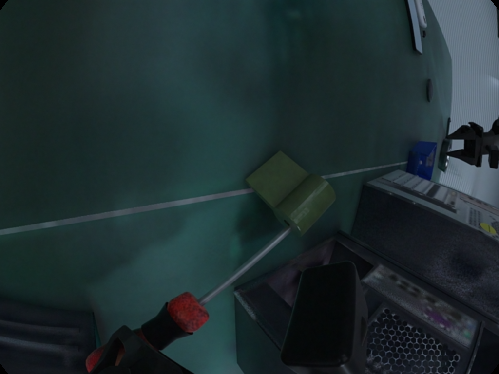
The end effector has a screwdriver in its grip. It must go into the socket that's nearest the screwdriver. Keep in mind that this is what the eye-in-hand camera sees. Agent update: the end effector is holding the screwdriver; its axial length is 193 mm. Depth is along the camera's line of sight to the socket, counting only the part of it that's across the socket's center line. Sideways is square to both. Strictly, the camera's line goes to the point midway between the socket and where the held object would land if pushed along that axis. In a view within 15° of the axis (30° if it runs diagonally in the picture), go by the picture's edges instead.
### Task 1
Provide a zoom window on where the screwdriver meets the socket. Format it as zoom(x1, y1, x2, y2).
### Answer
zoom(220, 170, 320, 270)
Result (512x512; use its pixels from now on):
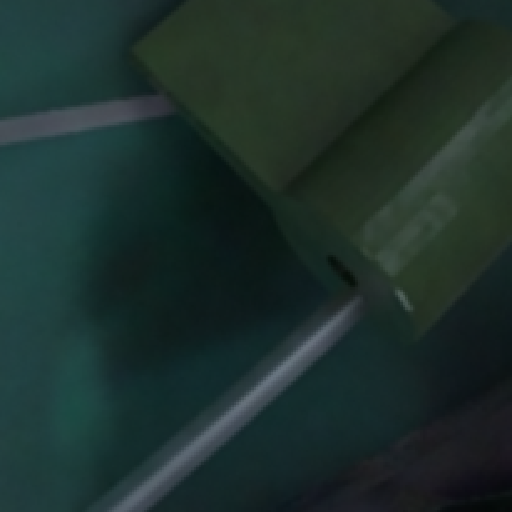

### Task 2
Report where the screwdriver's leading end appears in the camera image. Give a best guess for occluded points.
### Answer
(356, 298)

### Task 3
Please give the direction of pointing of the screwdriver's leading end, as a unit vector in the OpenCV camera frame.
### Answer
[0.74, -0.54, 0.40]

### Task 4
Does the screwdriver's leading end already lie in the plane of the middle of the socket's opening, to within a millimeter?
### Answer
Yes

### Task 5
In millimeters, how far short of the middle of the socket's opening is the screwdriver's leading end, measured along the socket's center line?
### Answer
1 mm

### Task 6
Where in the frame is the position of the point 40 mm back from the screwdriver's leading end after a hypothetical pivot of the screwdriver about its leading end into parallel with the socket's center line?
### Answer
(163, 480)

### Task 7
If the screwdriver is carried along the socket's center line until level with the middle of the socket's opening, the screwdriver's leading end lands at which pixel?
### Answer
(360, 294)

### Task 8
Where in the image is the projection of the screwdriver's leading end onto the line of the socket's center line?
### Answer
(337, 275)

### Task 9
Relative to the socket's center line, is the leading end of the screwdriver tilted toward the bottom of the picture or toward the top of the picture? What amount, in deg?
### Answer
Down, 1 degree

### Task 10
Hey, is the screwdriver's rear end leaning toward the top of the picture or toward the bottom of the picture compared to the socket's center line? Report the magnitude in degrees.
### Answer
Up, 1 degree

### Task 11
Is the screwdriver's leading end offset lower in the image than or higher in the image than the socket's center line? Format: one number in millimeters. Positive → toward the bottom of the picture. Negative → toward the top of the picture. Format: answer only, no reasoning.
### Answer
5

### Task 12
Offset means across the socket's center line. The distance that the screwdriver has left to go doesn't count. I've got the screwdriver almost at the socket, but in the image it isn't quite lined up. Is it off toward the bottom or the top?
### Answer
bottom

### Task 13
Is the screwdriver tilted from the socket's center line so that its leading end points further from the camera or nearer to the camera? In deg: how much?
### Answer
Further, 11 degrees
